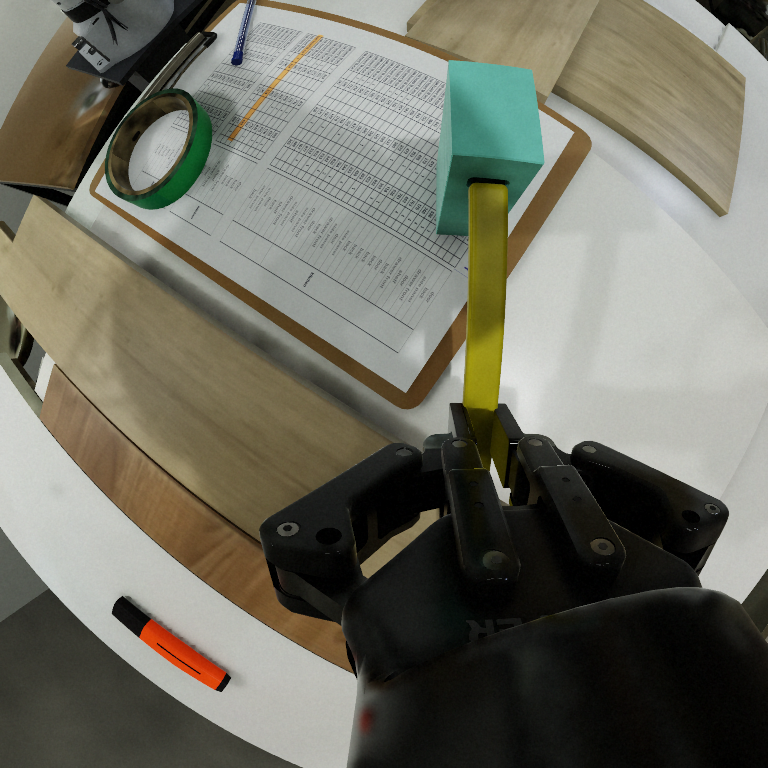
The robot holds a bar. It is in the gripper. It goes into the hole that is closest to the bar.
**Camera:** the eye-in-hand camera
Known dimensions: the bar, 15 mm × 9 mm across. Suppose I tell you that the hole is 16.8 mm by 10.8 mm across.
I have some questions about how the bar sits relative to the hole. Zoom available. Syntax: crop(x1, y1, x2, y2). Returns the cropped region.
crop(400, 140, 610, 350)
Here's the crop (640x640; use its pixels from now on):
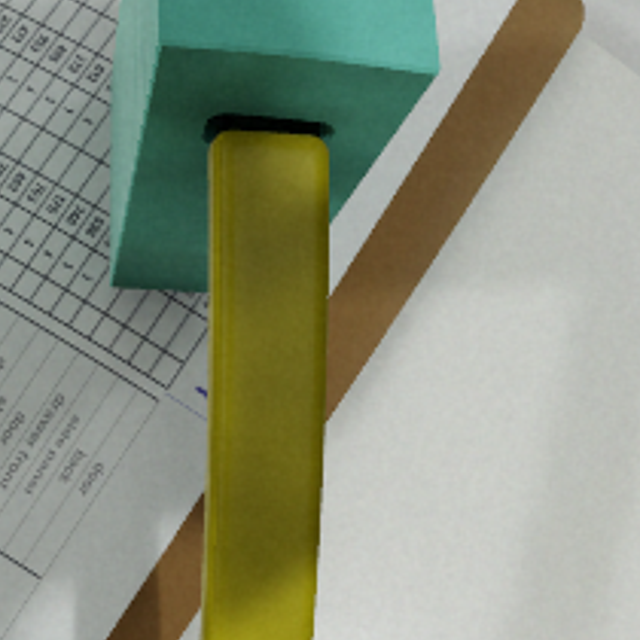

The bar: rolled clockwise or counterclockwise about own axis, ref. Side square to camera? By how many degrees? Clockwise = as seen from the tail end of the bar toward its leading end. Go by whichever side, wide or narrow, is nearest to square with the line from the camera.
10 deg clockwise

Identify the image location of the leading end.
(268,135)

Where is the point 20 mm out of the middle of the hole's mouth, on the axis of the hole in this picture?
(271,275)

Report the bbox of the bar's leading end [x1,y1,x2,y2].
[210, 127, 326, 143]

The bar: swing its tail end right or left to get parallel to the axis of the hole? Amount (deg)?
1 deg right

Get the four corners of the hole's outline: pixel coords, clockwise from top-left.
(209,111), (339,124), (321,155), (199,144)

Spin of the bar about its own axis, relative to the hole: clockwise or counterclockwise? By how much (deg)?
0 deg

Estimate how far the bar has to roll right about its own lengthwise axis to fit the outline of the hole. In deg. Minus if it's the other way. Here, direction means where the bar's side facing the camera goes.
0

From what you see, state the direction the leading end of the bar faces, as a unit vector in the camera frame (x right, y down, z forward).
[-0.01, -0.94, -0.34]

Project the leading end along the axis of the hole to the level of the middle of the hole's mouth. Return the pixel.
(267,127)

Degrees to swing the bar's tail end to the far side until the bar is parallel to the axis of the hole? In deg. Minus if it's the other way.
-14

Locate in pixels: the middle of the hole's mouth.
(267,134)

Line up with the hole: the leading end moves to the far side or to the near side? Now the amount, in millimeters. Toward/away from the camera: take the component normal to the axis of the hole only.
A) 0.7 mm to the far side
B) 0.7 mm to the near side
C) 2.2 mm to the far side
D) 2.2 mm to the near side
C

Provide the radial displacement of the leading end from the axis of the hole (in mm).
2.2
